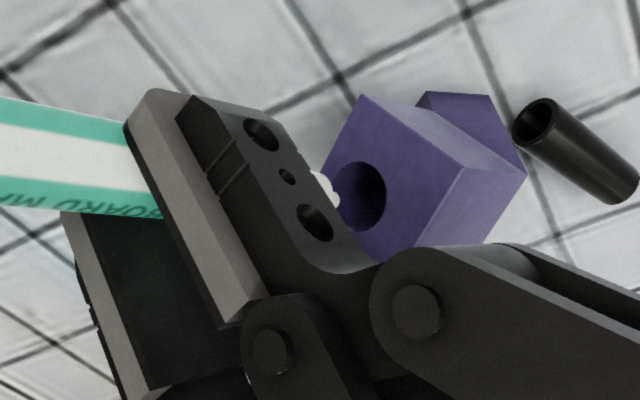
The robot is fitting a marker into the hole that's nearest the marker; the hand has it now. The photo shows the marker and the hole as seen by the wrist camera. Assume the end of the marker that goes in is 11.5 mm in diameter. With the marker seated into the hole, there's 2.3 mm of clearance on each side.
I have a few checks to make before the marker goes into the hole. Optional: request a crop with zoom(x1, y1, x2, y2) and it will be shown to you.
zoom(260, 100, 430, 270)
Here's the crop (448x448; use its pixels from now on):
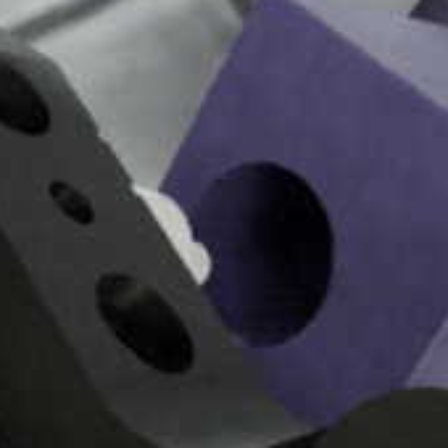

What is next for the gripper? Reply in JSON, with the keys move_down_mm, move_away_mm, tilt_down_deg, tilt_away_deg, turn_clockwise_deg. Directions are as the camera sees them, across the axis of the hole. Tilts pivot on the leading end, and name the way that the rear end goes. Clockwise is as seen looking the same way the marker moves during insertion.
{"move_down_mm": -1.2, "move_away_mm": -3.8, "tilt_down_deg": 4, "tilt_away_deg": 1, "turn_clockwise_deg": 0}

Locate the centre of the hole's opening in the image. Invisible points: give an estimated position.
(255, 255)

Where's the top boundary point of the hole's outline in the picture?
(258, 161)

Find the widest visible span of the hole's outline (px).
187

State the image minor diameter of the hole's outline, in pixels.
148

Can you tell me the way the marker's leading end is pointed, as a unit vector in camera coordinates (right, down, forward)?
[0.63, 0.09, 0.77]

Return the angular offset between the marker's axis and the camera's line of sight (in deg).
38

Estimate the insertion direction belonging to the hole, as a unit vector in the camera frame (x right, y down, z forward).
[0.65, 0.02, 0.76]

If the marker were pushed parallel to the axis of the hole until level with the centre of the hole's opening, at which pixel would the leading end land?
(220, 267)
